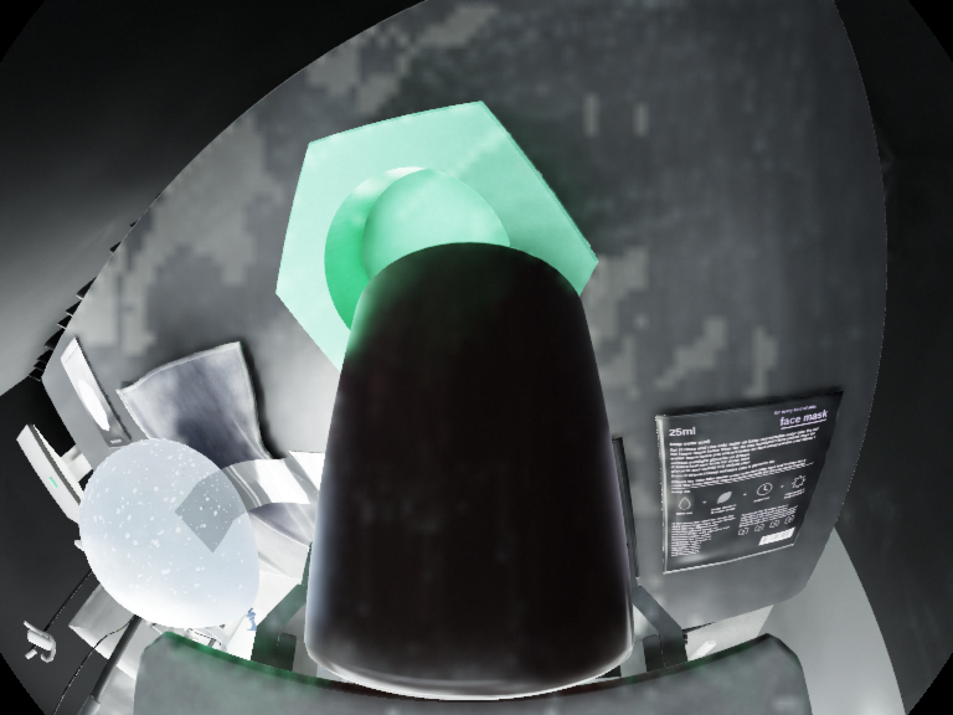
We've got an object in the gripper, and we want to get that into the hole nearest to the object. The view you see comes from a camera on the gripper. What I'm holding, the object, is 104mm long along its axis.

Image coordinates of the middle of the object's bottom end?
(470, 335)

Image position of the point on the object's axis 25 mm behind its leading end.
(470, 396)

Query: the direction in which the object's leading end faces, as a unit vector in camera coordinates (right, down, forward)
[-0.01, -0.81, 0.58]

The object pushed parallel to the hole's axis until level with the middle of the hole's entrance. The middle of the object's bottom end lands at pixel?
(480, 314)

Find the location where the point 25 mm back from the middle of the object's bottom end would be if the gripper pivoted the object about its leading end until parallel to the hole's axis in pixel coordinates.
(453, 368)

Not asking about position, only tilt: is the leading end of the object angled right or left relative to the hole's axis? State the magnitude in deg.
10 degrees left

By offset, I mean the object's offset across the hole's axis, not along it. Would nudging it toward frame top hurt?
No

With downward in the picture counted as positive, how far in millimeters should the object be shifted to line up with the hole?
-15.8 mm

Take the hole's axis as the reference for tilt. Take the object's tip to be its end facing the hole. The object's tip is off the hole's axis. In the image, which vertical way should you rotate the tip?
Down
